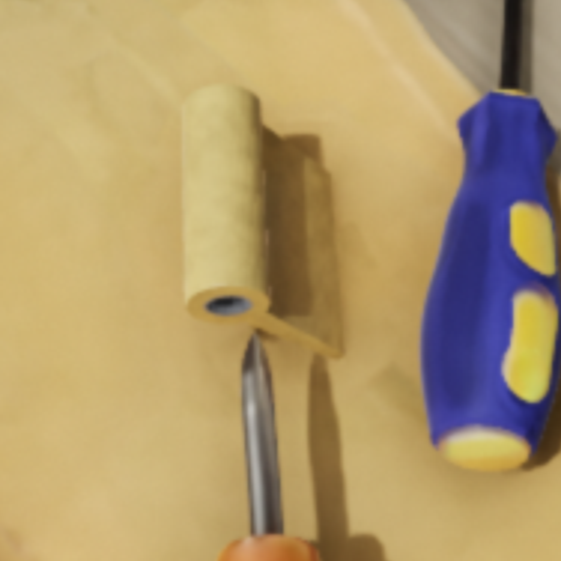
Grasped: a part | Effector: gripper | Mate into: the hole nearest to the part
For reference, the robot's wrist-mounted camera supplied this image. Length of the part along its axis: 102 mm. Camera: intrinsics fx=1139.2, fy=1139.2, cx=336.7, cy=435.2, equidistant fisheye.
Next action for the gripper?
Move the part 5 mm left. Then push it straight in.

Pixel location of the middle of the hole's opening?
[227, 305]

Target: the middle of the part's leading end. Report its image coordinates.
[255, 334]

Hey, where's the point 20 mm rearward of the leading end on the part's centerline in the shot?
[259, 437]

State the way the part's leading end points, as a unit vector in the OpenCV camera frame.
[-0.06, -0.94, 0.35]

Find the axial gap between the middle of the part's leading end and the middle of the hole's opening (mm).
6
